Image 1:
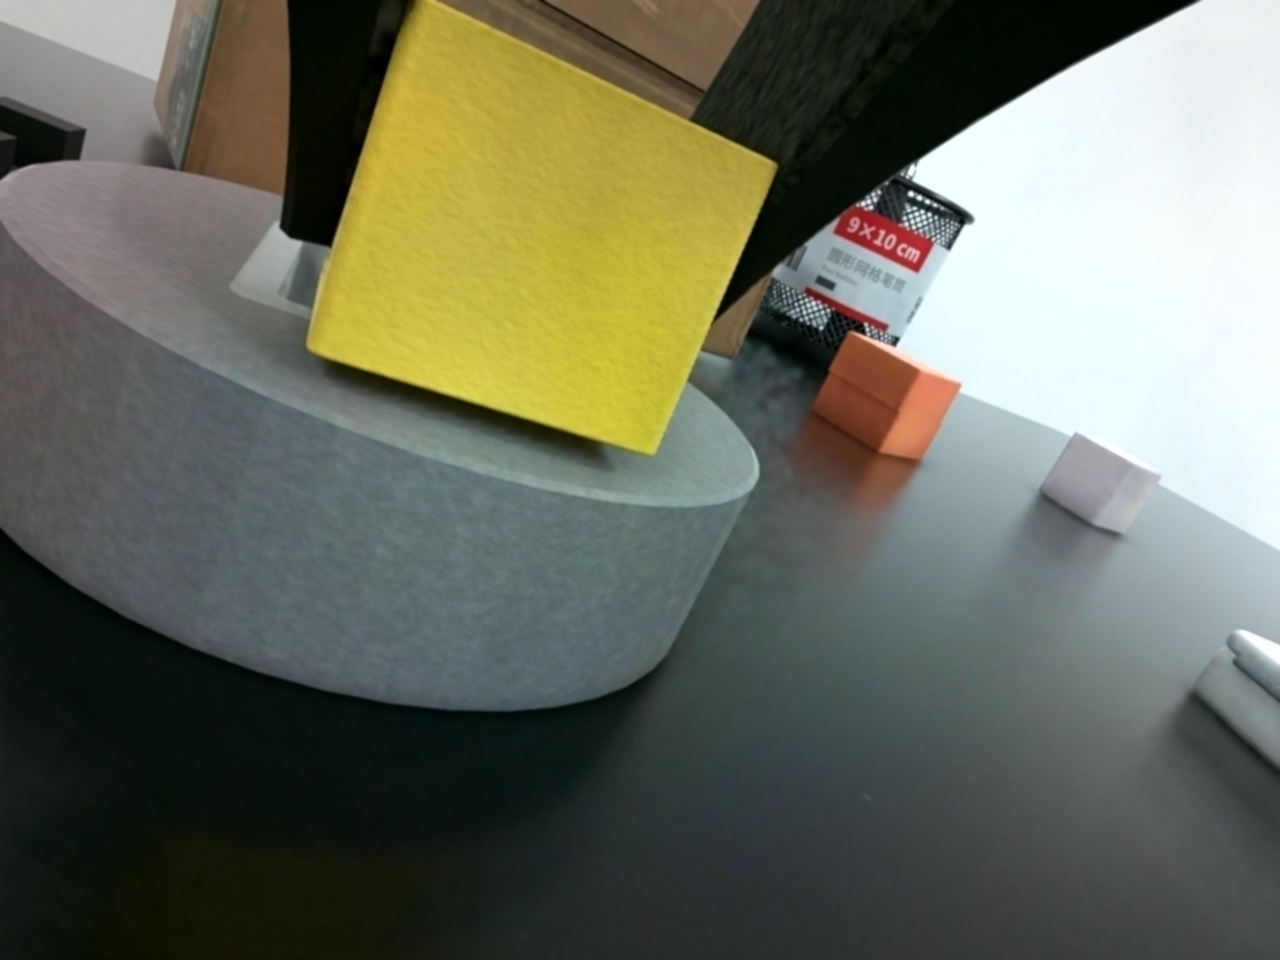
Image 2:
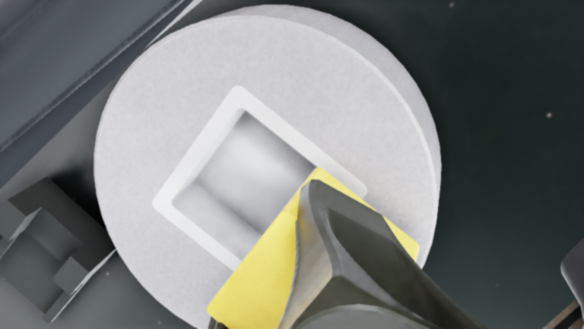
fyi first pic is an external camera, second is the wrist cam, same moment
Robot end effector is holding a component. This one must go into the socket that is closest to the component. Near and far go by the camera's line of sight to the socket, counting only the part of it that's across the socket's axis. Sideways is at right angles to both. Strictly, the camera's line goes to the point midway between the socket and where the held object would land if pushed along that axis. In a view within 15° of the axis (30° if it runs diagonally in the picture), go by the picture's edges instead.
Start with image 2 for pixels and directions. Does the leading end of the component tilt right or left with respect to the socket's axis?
Right
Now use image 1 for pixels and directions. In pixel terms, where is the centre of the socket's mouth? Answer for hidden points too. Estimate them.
(433, 313)
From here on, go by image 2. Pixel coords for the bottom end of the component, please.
(331, 250)
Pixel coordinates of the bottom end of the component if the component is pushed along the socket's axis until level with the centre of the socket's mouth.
(332, 246)
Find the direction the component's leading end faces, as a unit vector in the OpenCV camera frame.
[0.28, -0.31, 0.91]
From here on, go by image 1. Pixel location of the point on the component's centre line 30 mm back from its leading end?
(570, 93)
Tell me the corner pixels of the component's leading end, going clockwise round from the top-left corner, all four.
(319, 276), (585, 366), (657, 460), (303, 353)
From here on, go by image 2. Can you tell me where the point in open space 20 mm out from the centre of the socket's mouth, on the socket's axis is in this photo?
(231, 227)
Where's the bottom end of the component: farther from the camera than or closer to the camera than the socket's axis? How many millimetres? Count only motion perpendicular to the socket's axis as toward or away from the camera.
Farther, 0.6 mm
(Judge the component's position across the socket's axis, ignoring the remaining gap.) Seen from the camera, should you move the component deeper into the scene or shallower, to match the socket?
Shallower
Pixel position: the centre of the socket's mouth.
(254, 197)
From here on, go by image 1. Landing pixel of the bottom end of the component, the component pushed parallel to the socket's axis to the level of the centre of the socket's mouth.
(467, 380)
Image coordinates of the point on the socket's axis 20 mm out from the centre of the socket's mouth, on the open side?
(486, 171)
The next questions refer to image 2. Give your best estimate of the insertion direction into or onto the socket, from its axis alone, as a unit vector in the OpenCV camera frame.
[0.24, -0.32, 0.92]
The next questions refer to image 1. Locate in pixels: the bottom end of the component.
(475, 361)
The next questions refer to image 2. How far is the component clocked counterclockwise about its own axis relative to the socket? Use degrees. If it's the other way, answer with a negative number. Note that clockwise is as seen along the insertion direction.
1.5
